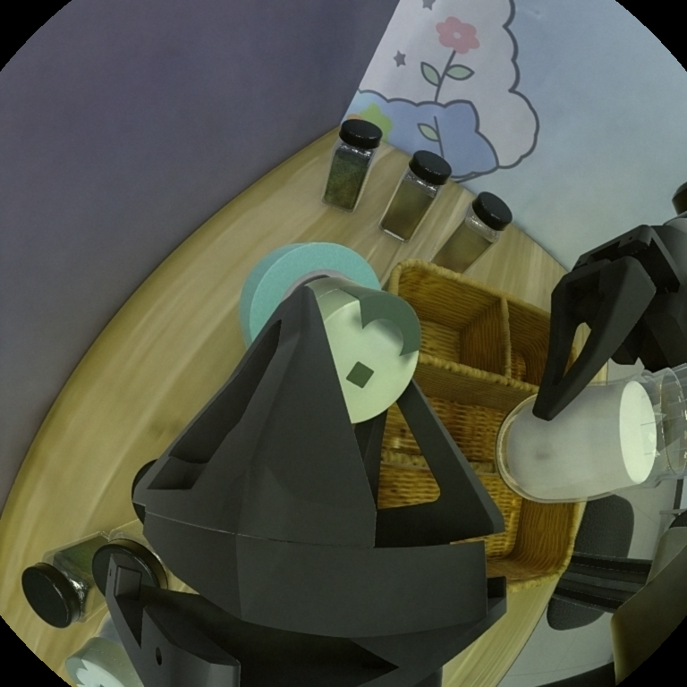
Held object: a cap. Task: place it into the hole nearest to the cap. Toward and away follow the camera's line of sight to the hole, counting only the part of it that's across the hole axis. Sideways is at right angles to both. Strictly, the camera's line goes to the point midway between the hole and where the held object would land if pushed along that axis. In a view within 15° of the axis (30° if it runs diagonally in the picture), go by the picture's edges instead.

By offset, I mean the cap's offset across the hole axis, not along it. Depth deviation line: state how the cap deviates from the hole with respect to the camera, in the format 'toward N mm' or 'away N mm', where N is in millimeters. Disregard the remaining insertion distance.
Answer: toward 23.8 mm
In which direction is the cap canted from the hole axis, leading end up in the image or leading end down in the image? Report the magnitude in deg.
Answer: up, 3°
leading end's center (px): [329, 337]
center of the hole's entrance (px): [323, 318]
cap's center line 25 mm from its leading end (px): [360, 361]
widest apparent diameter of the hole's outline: 86 px
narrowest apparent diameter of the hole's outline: 75 px
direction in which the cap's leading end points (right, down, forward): [-0.45, -0.33, 0.83]
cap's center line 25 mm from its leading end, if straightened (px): [363, 357]
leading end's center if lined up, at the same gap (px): [377, 344]
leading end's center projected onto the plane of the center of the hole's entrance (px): [285, 311]
